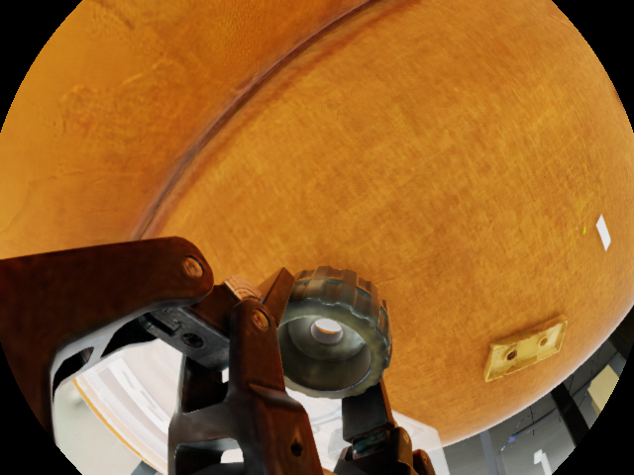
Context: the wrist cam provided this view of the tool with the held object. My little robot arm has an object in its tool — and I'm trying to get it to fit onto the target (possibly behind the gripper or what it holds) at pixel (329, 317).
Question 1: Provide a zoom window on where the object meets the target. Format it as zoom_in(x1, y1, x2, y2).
zoom_in(250, 210, 450, 410)
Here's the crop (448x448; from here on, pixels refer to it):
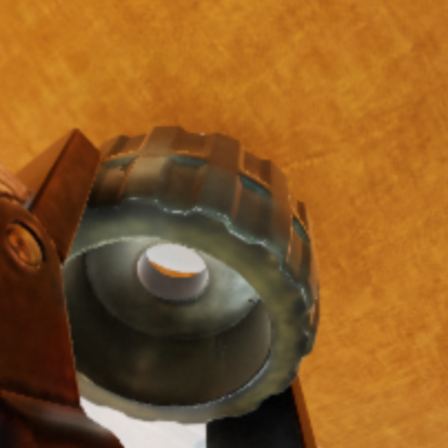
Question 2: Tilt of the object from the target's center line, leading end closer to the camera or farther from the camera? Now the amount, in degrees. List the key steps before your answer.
Leading end at x=178, y=248
20 mm back along its center line: x=163, y=302
If it were straight, that would be at x=161, y=306
The difference has a component of 3.8 px closer to the camera
At about 3.61 px/mm, that's 3.8 / 3.61 = 1.1 mm
Its rear end leans asin(1.1 / 20) = 3° that way, so its leading end points farther from the camera
=> 3 degrees farther
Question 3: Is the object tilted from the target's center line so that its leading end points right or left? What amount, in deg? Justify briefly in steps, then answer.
Leading end at x=178, y=248
20 mm back along its center line: x=163, y=302
If it were straight, that would be at x=161, y=306
The difference has a component of 1.5 px right
At about 5.12 px/mm, that's 1.5 / 5.12 = 0.3 mm
Its rear end leans asin(0.3 / 20) = 1° that way, so its leading end points left
=> 1 degree left
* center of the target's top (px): x=178, y=241
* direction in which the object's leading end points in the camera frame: [0.19, -0.21, 0.96]
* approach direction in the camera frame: [0.22, -0.26, 0.94]
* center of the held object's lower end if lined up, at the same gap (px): x=177, y=247
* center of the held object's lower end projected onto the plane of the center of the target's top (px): x=180, y=243
